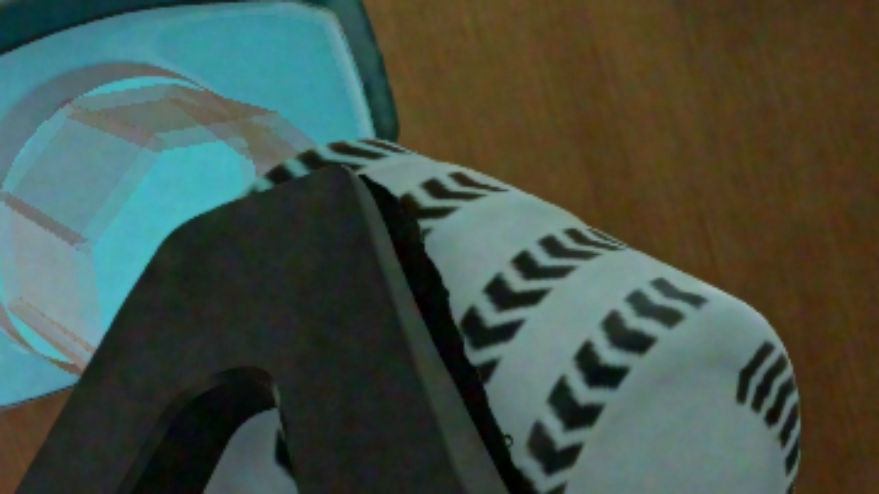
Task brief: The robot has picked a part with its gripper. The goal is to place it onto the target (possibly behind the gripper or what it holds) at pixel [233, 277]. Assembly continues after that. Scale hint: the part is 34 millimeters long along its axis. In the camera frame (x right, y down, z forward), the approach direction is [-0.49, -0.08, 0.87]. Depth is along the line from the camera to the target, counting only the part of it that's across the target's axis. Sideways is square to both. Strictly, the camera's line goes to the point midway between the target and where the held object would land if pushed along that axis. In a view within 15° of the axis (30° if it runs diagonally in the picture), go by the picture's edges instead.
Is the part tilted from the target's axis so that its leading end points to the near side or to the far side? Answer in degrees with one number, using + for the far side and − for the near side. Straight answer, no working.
-18
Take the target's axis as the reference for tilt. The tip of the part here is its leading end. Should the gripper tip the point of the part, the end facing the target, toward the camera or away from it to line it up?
Away from it
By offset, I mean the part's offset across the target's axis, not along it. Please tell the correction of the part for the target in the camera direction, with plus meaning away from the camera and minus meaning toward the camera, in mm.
-3 mm
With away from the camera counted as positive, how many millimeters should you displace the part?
-3 mm
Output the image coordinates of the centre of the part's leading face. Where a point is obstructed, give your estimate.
(312, 344)
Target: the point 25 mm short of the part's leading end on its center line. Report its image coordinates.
(555, 482)
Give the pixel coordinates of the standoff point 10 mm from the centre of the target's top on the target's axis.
(283, 303)
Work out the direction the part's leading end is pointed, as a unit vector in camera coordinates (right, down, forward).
[-0.69, -0.24, 0.68]
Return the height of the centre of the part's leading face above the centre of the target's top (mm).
11 mm
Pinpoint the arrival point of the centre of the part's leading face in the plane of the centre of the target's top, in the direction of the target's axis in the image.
(258, 315)
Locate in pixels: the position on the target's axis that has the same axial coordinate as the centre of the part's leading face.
(286, 304)
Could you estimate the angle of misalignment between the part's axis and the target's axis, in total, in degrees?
18 degrees
